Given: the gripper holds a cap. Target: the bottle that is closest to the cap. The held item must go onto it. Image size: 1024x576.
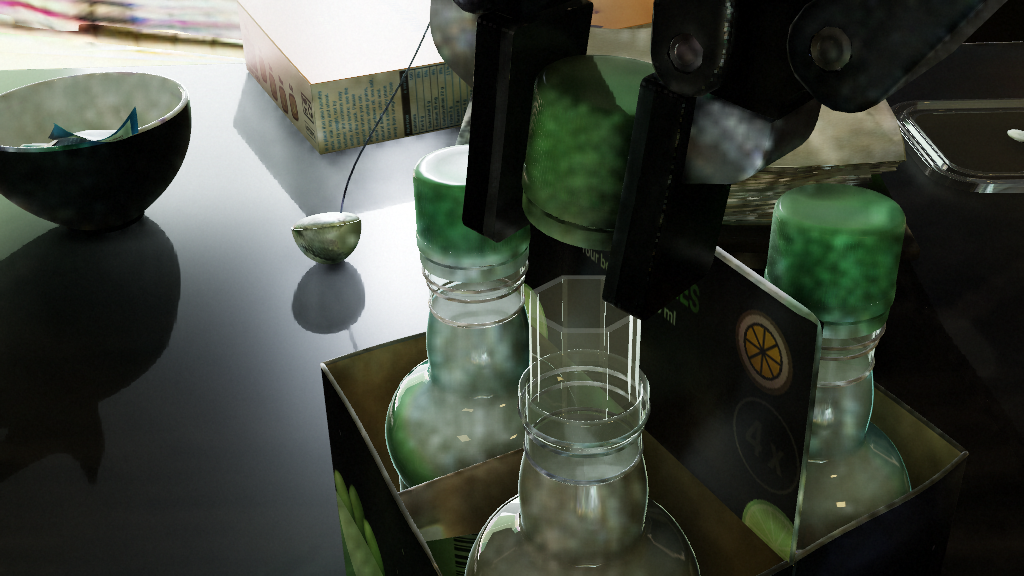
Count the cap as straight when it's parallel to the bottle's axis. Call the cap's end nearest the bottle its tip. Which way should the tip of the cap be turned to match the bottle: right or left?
Right
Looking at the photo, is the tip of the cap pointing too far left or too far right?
It's pointing too far left.
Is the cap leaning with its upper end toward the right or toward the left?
Its upper end is leaning toward the right.
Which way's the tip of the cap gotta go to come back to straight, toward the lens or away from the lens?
Toward
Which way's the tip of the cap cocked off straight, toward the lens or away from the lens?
Away
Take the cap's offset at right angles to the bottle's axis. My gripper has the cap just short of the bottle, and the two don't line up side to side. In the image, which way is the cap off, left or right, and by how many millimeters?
Right, 1.8 mm
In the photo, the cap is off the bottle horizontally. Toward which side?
The right side
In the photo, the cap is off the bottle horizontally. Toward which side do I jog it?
The left side
